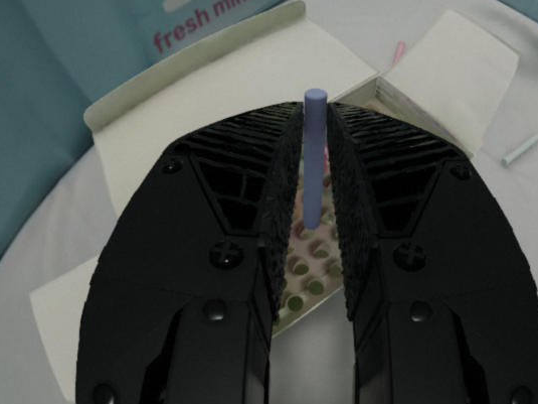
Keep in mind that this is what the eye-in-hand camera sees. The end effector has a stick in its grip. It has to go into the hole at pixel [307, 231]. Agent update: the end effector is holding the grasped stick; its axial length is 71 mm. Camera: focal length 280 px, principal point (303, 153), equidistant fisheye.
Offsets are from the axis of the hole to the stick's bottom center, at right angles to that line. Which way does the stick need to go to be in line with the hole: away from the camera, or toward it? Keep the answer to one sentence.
It needs to go toward the camera.
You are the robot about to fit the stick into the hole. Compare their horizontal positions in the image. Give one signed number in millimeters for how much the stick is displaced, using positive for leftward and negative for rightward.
-2 mm
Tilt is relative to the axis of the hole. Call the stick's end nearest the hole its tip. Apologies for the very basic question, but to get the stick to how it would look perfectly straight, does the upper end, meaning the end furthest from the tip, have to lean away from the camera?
No
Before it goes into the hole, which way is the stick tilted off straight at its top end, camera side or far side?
Far side
